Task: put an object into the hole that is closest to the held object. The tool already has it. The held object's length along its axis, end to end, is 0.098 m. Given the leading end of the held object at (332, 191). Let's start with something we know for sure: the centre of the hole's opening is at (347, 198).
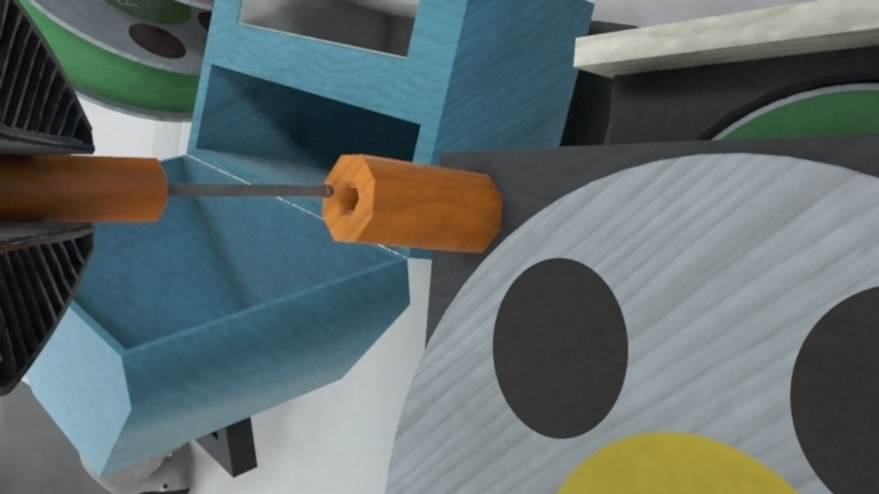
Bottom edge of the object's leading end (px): (332, 198)
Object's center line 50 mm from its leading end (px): (146, 189)
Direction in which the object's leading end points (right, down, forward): [0.75, -0.03, 0.66]
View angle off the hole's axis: 55 degrees
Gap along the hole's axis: 0.9 mm
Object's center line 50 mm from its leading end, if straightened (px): (146, 167)
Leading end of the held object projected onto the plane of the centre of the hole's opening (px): (335, 191)
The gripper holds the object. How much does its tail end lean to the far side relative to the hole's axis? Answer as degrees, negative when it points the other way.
-1
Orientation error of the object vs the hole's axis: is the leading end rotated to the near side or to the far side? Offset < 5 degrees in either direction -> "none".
none
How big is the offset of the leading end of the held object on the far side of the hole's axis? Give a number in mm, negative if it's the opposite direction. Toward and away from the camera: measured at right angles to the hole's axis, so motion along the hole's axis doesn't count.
5.4
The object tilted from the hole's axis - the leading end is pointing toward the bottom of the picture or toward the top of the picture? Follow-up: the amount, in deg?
Up, 6 degrees
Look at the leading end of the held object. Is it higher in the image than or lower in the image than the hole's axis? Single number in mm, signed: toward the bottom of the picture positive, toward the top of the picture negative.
-1.3
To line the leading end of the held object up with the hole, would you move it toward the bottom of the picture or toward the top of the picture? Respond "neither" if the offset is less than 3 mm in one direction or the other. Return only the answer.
neither
